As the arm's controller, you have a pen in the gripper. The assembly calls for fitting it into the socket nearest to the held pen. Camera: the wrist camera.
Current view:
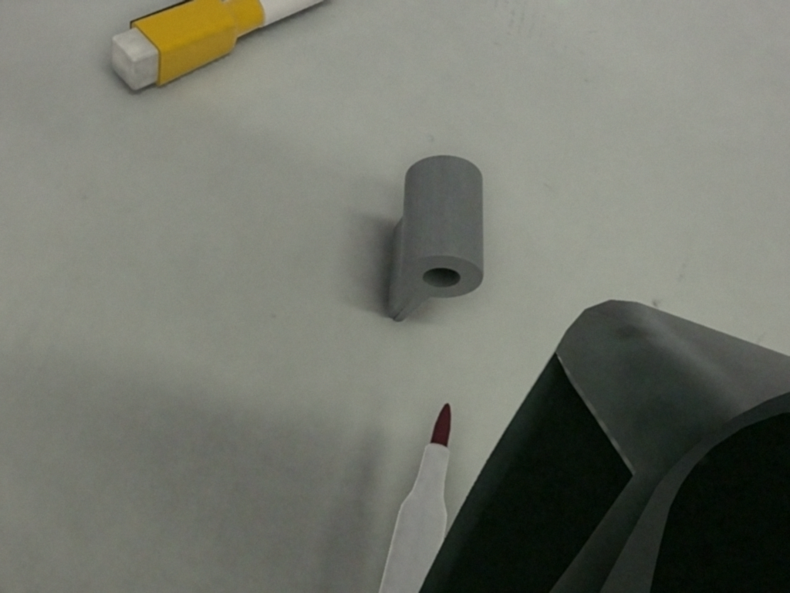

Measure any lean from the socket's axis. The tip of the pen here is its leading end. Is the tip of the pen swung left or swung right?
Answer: It's swung right.

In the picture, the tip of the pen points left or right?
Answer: right

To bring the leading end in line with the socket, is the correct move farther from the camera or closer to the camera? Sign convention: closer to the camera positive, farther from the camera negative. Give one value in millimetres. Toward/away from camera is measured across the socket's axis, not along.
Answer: -0.1

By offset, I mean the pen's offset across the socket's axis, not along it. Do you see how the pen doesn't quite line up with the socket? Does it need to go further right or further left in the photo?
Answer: It needs to go further left.
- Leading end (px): (447, 403)
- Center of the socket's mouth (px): (441, 277)
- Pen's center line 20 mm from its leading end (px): (425, 504)
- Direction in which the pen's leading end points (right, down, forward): [0.24, -0.85, 0.46]
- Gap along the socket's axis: 28.5 mm
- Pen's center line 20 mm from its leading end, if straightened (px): (446, 506)
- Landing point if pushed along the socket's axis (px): (449, 277)
